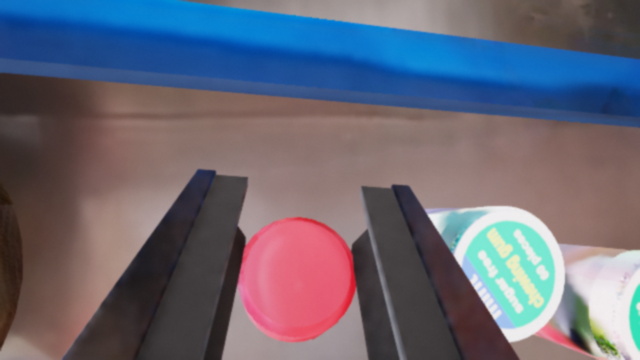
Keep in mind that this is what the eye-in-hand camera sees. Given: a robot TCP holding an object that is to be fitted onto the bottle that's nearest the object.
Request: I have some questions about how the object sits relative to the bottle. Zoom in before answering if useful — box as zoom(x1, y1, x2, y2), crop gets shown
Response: zoom(160, 120, 400, 360)
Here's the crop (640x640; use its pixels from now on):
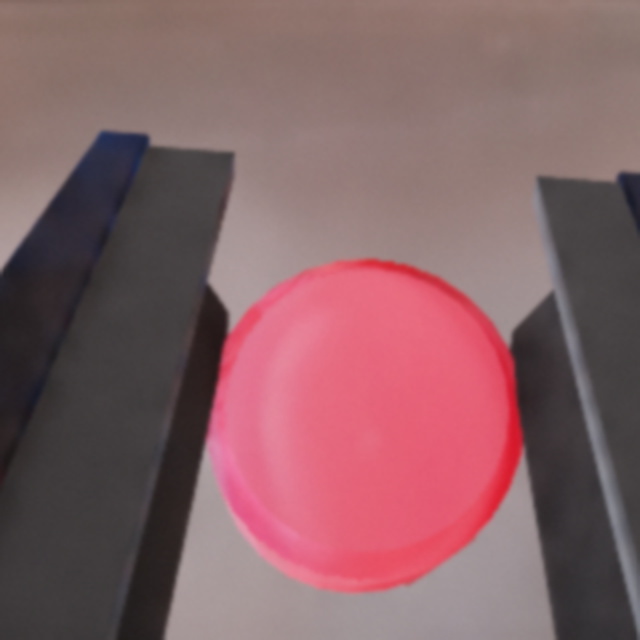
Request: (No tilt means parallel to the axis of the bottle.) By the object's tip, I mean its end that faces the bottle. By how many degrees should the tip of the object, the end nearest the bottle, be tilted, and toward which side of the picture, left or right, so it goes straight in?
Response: 6° to the left
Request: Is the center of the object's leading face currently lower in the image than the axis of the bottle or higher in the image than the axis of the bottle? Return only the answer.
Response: Higher
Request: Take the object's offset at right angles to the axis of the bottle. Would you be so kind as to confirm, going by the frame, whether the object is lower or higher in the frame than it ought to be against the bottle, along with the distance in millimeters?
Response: Higher, 6.9 mm
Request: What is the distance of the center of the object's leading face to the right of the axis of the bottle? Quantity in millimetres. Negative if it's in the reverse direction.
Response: -6.8
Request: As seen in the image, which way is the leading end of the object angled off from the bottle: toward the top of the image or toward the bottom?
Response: bottom
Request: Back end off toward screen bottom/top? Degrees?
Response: Toward screen top, 19°
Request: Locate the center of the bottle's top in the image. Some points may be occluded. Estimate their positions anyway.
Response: x=394, y=482
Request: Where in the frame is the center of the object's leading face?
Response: x=358, y=444
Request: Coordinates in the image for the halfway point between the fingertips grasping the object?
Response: x=377, y=260
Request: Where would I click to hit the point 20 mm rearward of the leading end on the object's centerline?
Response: x=369, y=402
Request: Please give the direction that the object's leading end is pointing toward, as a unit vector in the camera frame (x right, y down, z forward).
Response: [-0.10, 0.40, 0.91]
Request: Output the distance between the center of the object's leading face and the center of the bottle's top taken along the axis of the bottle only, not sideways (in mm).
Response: 14.5 mm
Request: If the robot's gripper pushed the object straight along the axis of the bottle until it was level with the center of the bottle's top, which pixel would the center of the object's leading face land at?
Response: x=336, y=424
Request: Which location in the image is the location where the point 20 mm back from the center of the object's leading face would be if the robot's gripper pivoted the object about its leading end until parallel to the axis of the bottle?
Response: x=396, y=480
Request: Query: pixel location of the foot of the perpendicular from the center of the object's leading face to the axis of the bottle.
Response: x=421, y=508
